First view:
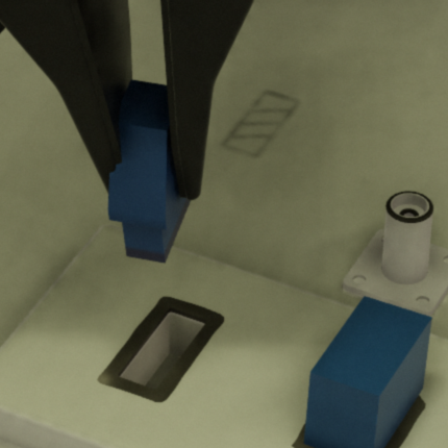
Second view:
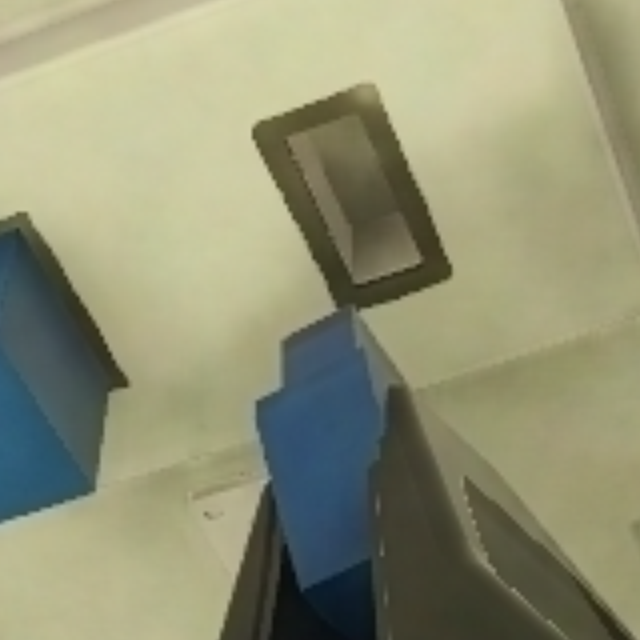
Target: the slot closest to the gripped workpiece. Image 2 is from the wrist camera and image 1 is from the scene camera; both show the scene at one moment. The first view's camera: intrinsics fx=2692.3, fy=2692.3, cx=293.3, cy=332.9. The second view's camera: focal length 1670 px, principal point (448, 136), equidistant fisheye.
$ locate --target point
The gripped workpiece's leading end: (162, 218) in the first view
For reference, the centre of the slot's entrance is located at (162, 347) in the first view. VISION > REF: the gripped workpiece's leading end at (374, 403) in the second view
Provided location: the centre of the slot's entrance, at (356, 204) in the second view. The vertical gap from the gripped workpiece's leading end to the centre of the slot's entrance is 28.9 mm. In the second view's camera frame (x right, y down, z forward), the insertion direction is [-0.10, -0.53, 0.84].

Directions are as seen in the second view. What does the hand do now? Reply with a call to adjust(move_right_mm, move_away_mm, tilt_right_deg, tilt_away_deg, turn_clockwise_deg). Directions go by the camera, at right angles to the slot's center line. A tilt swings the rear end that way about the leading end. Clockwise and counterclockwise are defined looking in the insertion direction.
adjust(0.2, 0.2, 1, 8, 10)
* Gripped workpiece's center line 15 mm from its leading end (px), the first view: (154, 153)
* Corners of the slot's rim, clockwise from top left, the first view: (169, 306), (208, 320), (156, 390), (116, 376)
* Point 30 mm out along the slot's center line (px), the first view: (162, 212)
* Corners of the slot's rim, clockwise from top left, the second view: (282, 137), (357, 111), (426, 267), (355, 291)
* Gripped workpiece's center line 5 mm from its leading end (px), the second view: (377, 438)
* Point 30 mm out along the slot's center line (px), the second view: (378, 414)
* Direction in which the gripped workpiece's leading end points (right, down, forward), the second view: [-0.08, -0.42, 0.91]
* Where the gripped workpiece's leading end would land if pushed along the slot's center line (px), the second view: (354, 203)
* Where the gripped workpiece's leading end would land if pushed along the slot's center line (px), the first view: (162, 349)

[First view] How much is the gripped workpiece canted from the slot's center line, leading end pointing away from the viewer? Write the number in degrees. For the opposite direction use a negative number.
6

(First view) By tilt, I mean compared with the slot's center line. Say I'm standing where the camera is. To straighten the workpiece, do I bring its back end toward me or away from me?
Away
